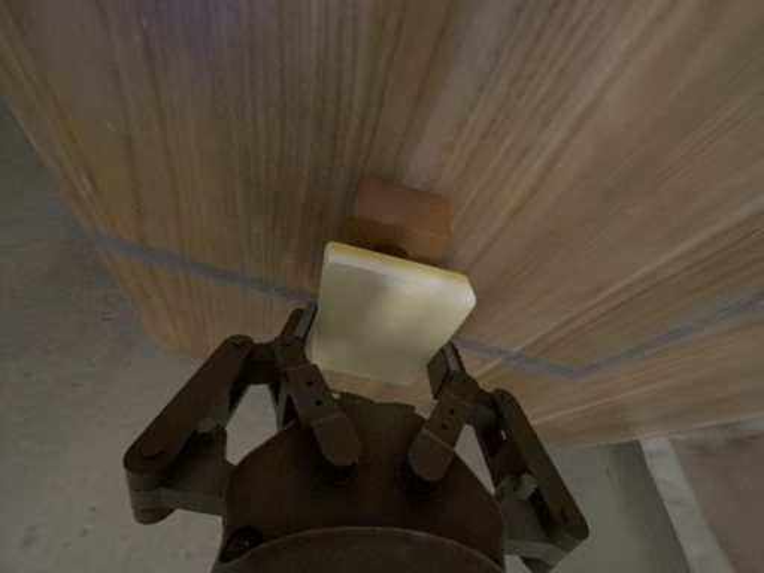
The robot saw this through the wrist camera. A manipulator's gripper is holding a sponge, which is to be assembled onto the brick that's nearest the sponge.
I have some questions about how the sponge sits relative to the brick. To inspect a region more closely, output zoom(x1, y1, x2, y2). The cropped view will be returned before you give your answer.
zoom(300, 160, 530, 390)
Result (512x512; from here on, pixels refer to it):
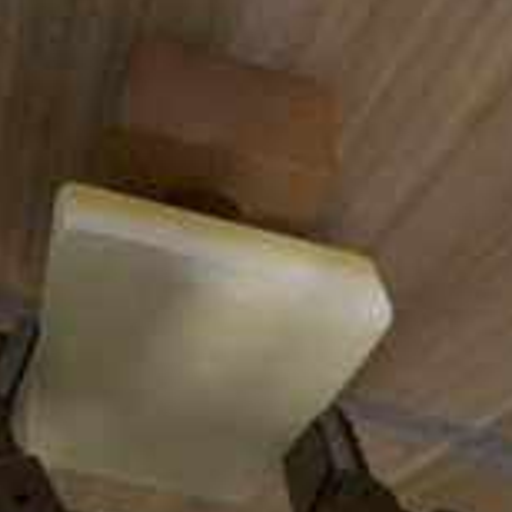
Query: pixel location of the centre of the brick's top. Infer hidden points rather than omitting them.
x=179, y=287
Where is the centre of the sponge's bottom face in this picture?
x=170, y=349
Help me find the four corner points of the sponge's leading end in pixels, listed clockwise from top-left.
x=63, y=174, x=375, y=254, x=237, y=456, x=31, y=413
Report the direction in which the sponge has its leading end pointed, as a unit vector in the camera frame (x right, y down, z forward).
[0.10, -0.73, 0.68]
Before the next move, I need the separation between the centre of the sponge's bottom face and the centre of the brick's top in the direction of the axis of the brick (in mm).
15.1 mm
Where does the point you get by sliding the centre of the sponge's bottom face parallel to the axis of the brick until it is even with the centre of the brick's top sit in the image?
x=177, y=306
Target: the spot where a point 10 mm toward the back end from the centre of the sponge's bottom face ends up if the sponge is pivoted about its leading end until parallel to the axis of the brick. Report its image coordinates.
x=166, y=380
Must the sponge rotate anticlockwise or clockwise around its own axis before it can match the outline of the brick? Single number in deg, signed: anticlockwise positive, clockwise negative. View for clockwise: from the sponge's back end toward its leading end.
1
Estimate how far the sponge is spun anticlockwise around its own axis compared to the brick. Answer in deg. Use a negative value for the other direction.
-1
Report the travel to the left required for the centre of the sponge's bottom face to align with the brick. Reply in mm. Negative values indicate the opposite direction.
0.0
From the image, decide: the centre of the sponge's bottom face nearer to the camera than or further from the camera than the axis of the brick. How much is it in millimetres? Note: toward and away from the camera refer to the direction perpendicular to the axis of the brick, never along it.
Further, 8.6 mm
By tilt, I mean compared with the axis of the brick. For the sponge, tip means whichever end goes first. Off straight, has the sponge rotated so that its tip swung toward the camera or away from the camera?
Away from the camera
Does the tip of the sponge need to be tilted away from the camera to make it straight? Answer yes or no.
no
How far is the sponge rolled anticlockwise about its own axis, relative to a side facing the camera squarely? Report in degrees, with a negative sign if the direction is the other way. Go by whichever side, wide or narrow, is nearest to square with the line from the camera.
-9
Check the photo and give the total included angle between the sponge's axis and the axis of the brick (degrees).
3°
